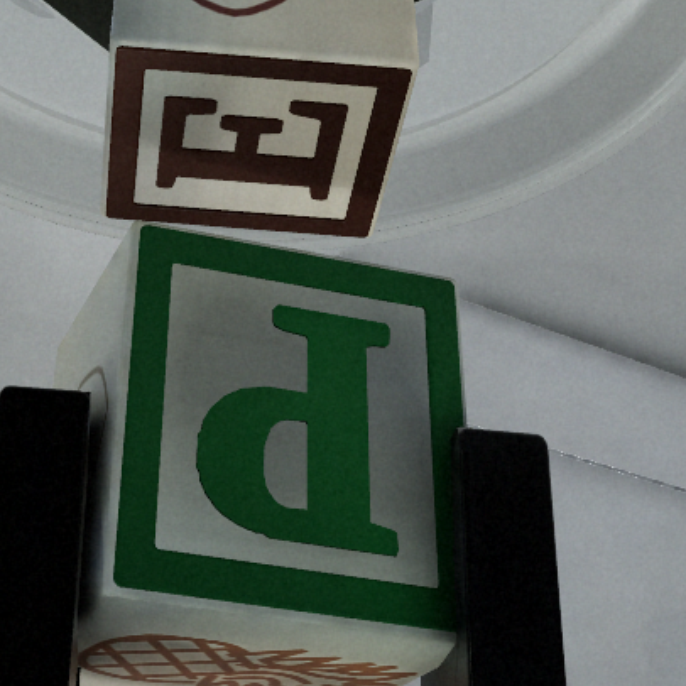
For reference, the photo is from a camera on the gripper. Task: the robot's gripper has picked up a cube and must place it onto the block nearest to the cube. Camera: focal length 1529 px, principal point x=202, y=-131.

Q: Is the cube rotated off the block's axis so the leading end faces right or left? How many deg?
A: Right, 0.5°
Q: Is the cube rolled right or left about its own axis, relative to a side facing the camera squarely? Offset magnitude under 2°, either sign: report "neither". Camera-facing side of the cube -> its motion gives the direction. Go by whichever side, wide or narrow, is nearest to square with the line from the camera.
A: Right
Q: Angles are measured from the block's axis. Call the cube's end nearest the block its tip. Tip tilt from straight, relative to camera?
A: 6.8° toward the camera.
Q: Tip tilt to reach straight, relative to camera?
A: 6.8° away from the camera.
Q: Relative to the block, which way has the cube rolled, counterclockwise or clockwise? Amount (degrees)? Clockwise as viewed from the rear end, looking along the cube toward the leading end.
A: Clockwise, 12.9°
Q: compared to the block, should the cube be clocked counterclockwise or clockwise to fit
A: counterclockwise
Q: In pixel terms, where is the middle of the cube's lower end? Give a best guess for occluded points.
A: x=246, y=313
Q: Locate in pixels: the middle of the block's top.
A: x=249, y=149
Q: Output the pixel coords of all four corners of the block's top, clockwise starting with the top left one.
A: x=107, y=41, x=423, y=67, x=373, y=244, x=97, y=222
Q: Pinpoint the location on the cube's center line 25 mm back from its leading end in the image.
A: x=238, y=604
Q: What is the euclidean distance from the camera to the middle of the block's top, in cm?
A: 15.6 cm
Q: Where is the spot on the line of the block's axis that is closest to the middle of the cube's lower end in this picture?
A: x=246, y=310
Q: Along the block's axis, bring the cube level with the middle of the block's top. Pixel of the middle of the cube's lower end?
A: x=250, y=152
